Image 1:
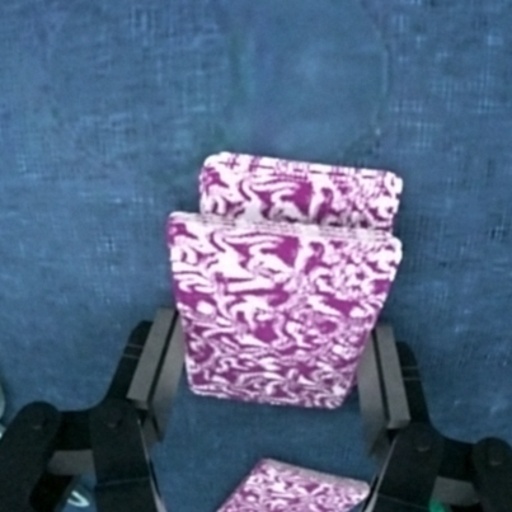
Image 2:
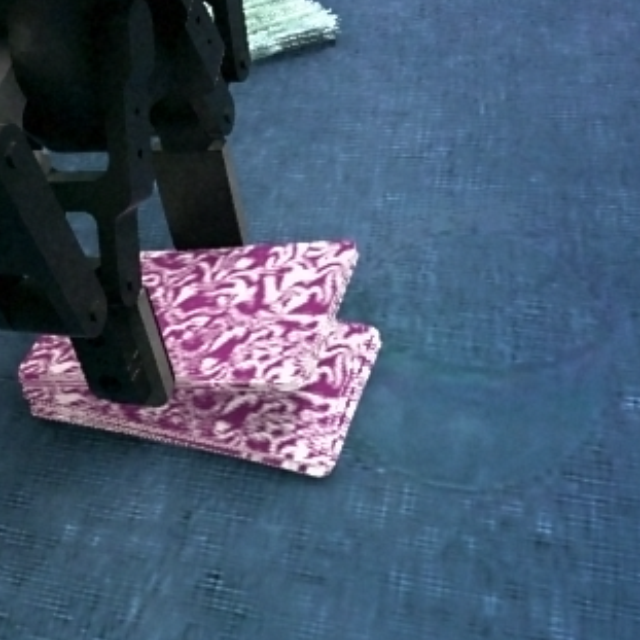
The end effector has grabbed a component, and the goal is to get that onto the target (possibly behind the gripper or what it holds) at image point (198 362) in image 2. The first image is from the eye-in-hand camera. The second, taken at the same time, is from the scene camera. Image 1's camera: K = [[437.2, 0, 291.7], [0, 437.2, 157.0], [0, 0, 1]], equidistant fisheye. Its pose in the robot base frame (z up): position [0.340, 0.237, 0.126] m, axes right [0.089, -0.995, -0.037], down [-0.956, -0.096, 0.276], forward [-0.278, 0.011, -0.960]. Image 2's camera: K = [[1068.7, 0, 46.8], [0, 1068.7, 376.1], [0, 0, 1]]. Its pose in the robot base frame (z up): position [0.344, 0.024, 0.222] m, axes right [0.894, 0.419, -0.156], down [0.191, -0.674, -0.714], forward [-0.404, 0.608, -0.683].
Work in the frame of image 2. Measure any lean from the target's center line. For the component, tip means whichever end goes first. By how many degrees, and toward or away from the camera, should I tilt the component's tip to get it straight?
5.3 degrees, away from the camera.
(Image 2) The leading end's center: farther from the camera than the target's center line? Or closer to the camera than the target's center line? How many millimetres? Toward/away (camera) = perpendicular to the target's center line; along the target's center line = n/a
5.5 mm farther
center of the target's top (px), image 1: [289, 298]
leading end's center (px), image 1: [273, 327]
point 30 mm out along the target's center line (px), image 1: [284, 359]
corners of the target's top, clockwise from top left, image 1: [205, 159], [399, 178], [352, 396], [205, 382]
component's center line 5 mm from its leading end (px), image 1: [272, 340]
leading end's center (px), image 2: [187, 321]
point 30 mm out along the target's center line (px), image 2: [191, 282]
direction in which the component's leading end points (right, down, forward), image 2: [0.38, 0.73, 0.56]
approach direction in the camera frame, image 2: [0.16, 0.71, 0.68]
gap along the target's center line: 11.2 mm
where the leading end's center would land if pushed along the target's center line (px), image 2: [189, 350]
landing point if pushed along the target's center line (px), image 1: [275, 307]
